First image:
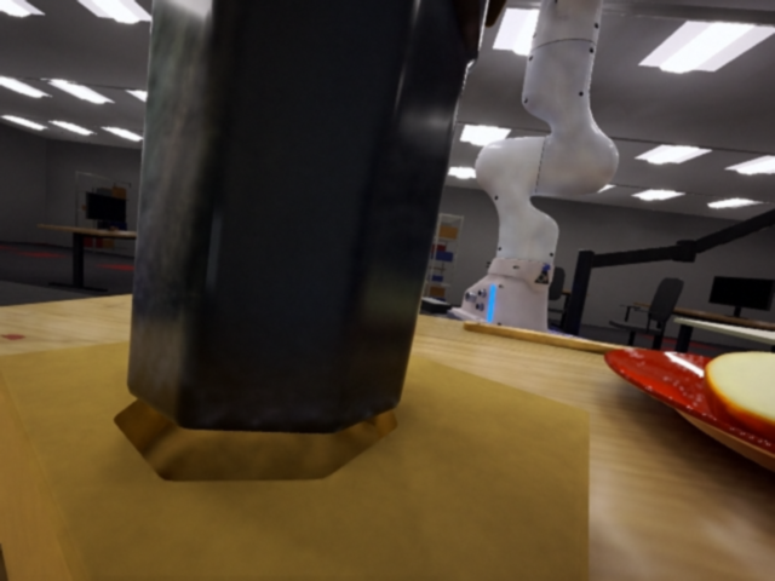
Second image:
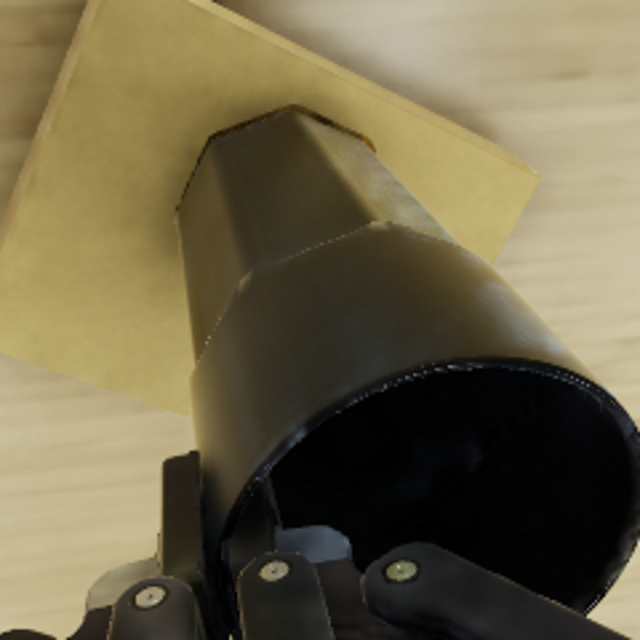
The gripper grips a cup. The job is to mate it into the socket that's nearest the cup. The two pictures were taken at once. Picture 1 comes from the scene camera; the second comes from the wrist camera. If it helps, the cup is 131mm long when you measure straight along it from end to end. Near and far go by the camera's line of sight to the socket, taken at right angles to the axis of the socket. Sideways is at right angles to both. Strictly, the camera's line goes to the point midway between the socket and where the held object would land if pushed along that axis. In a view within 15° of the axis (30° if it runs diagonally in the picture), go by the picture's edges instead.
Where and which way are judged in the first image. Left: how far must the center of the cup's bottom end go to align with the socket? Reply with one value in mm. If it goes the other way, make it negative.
1

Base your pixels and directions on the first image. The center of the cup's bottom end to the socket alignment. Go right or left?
left

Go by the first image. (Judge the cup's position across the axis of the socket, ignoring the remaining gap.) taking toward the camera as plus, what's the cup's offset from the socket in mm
+4 mm

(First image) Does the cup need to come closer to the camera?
No.

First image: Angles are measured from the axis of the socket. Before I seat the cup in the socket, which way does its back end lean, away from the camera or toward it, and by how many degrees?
Away from the camera, by 8 degrees.

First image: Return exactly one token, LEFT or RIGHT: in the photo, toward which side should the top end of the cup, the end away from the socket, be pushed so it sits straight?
LEFT

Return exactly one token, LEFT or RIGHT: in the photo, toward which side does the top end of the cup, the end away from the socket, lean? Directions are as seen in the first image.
RIGHT
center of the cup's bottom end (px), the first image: [281, 387]
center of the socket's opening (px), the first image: [277, 397]
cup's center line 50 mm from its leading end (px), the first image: [312, 173]
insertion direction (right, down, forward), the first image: [-0.14, 0.99, 0.09]
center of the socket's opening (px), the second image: [286, 218]
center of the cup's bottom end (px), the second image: [281, 211]
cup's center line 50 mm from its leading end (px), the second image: [327, 308]
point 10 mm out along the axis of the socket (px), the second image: [294, 230]
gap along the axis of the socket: 4 mm
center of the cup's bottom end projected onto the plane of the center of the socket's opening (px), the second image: [278, 206]
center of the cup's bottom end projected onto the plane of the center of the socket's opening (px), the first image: [279, 405]
